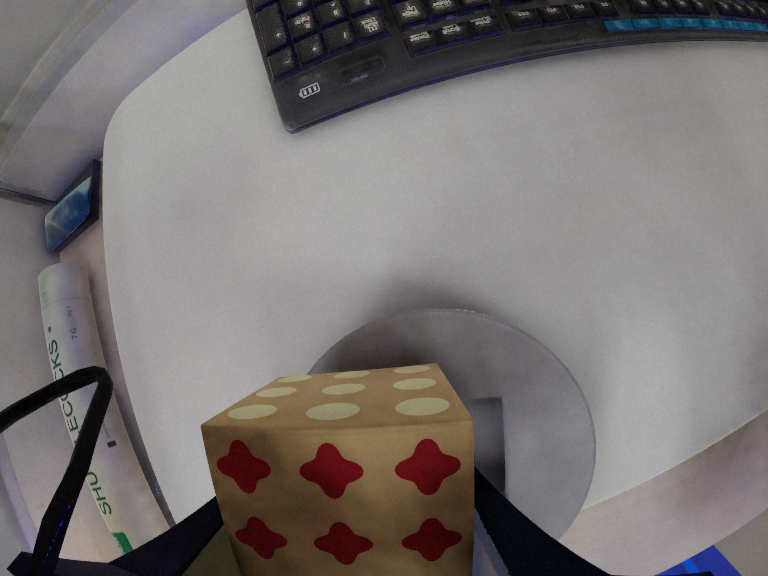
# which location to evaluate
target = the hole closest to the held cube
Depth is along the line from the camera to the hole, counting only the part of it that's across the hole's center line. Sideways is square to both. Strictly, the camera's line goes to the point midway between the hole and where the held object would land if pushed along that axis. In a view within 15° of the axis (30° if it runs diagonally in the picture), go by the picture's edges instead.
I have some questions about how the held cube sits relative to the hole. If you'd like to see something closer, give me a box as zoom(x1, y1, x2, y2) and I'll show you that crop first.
zoom(170, 126, 620, 576)
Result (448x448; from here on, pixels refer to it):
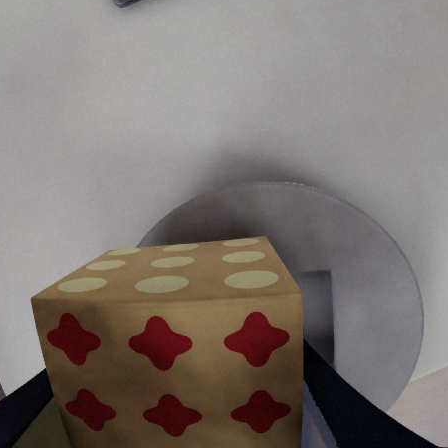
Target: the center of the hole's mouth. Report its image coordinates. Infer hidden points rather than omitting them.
(262, 345)
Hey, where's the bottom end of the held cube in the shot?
(193, 317)
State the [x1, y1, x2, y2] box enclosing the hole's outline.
[180, 266, 339, 404]
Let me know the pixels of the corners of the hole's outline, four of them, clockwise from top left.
(180, 278), (335, 266), (339, 400), (199, 404)
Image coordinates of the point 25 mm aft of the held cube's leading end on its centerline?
(186, 349)
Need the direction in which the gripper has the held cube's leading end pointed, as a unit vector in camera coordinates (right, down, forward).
[0.03, 0.03, 1.00]
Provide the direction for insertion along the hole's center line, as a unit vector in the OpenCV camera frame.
[0.24, 0.06, 0.97]
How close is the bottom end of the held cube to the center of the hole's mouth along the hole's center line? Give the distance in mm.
14.5 mm
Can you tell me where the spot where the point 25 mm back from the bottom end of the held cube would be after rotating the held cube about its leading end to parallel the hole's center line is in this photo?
(169, 345)
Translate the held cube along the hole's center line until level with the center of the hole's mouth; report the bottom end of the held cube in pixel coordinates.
(204, 305)
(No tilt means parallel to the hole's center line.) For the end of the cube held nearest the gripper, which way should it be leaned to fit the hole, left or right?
left
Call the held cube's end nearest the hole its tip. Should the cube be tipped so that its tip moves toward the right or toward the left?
Its tip should move toward the right.
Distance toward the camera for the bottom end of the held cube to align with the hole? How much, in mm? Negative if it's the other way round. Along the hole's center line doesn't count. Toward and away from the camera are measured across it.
-5.3
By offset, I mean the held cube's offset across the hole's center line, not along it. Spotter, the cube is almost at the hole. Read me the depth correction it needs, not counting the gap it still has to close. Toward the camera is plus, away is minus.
-5.3 mm
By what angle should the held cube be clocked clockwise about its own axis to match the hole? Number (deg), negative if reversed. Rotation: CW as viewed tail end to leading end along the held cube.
-1
